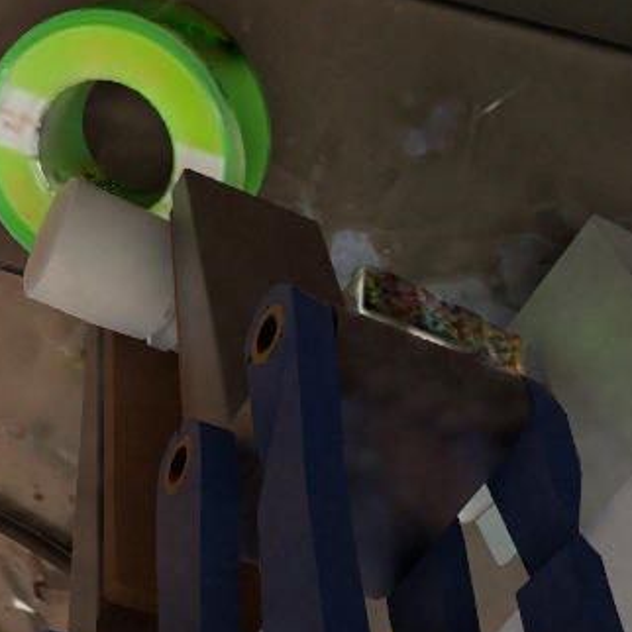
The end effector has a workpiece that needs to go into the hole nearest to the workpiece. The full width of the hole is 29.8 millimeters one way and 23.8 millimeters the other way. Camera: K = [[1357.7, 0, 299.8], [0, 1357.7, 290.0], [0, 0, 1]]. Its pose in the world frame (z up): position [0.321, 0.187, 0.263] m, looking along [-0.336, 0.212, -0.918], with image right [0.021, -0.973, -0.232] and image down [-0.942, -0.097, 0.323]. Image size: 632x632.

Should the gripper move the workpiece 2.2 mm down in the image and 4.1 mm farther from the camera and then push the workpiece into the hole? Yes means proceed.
No. That move goes the wrong way. Tilt the workpiece's back end 4° closer to the camera, pivoting on its leading end. Roll it 17° counterclockwise, as seen from its back end. Move the workpiece 2.2 mm down in the image and 4.1 mm closer to the camera. Then slide it straight in.

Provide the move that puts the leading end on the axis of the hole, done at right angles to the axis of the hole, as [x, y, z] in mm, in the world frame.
[-1.0, -1.7, 4.3]

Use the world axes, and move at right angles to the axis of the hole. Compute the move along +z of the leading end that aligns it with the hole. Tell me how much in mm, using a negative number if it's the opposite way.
4.3

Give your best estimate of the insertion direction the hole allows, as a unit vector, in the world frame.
[-0.47, -0.78, -0.42]

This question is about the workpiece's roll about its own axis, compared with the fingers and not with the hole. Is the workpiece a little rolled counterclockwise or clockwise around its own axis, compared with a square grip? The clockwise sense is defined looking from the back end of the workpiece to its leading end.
clockwise

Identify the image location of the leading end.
(499, 434)

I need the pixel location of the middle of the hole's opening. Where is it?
(512, 456)

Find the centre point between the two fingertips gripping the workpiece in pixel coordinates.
(202, 291)

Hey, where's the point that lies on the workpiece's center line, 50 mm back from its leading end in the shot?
(209, 313)

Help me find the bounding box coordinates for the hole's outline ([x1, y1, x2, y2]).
[449, 350, 581, 565]

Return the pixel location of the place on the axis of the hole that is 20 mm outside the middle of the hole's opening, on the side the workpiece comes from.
(404, 410)

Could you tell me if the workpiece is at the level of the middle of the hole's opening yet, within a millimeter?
yes

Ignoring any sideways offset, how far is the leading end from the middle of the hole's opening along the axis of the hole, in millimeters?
0.9 mm

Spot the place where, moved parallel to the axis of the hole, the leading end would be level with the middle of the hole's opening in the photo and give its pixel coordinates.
(504, 436)

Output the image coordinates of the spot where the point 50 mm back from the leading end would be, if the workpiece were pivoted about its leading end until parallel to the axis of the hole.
(216, 313)
